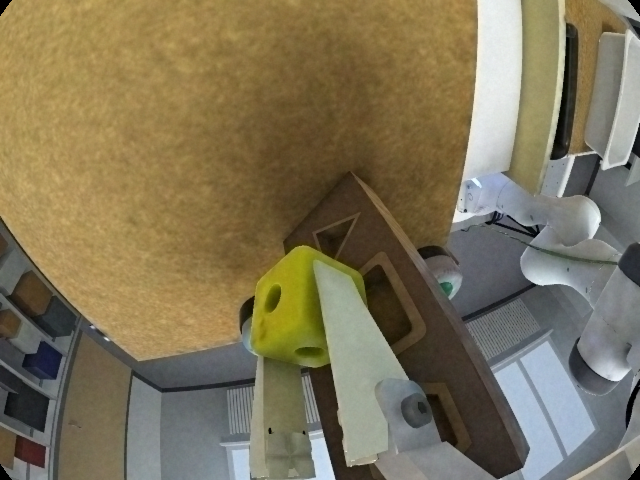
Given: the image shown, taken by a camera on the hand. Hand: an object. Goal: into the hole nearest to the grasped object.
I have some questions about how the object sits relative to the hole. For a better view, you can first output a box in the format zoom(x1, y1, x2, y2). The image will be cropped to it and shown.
zoom(240, 210, 460, 430)
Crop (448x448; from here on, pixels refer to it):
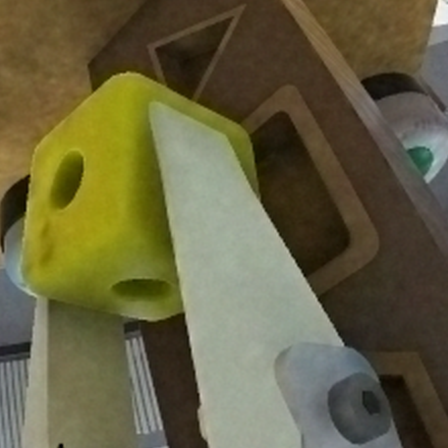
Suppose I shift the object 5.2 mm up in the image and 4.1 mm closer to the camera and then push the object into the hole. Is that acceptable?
Not yet. Swing the object's tail end 5° closer to the camera, pivoting on its leading end. Roll it 12° counterclockwise, as seen from its tail end. Then make that move, and slide it straight in.
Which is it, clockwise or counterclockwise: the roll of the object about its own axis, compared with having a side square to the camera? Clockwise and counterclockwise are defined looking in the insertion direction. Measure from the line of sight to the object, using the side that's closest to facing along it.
counterclockwise
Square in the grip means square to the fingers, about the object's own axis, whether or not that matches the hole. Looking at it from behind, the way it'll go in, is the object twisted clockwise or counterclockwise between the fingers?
clockwise
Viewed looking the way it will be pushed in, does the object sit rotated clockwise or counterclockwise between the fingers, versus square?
clockwise
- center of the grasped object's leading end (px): (205, 229)
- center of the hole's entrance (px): (250, 219)
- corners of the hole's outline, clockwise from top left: (172, 199), (283, 105), (355, 243), (212, 335)
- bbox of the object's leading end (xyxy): [153, 128, 276, 324]
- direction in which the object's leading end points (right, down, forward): [0.77, 0.42, 0.48]
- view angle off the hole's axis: 41°
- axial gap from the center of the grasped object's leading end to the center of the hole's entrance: 8.3 mm
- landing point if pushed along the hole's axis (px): (230, 237)
